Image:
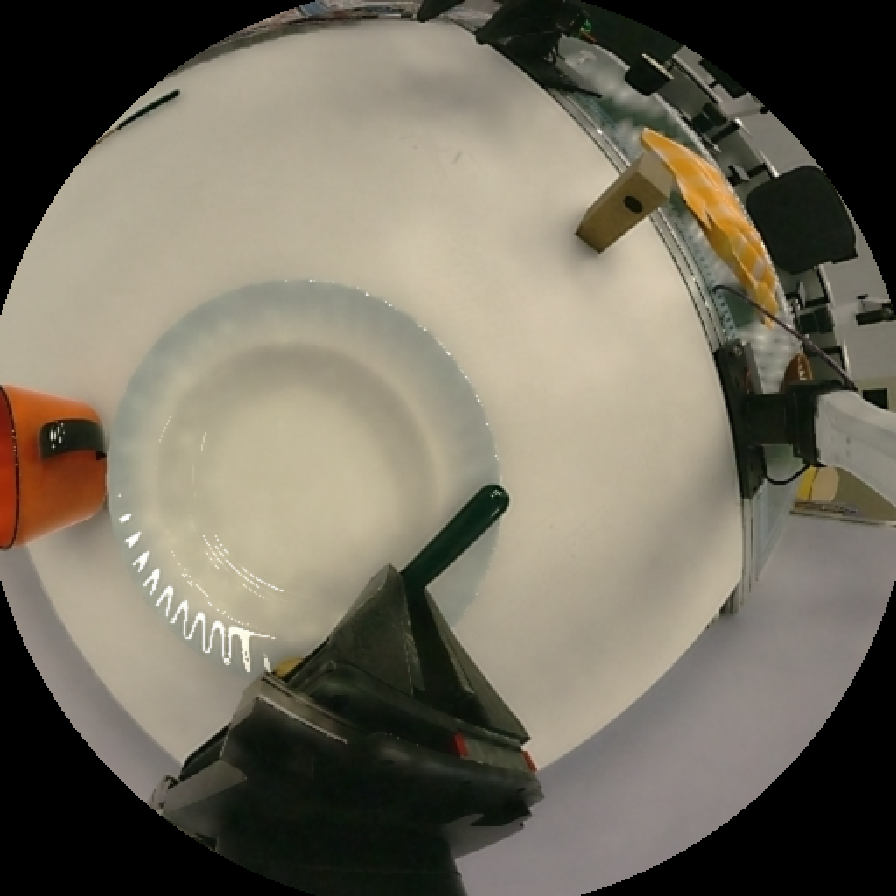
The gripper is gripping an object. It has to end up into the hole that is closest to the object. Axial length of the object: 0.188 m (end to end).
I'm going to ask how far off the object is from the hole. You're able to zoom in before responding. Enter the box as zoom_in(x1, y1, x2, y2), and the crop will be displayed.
zoom_in(370, 150, 880, 660)
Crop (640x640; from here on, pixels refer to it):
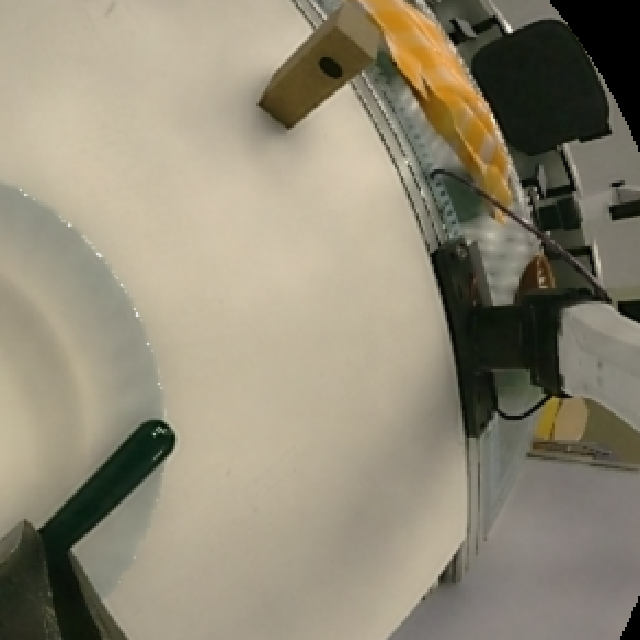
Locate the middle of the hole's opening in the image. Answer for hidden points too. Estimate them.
(330,68)
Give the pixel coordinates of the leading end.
(169,425)
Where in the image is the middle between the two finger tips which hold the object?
(20,562)
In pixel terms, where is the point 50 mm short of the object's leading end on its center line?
(61,531)
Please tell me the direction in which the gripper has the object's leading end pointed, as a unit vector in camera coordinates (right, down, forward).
[0.70, -0.71, 0.05]
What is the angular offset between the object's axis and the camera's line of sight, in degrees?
85 degrees
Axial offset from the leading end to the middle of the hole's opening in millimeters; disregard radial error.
Unclear at this size: roughly 214 to 241 mm. A closer look would help.
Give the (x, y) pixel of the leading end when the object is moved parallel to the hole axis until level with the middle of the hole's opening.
(330,67)
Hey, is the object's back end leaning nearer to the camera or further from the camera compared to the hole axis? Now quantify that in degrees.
0 degrees
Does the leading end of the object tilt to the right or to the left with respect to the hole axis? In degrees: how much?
right, 15 degrees
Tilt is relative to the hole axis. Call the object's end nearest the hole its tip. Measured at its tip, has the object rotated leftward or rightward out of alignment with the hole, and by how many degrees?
Rightward, 15°
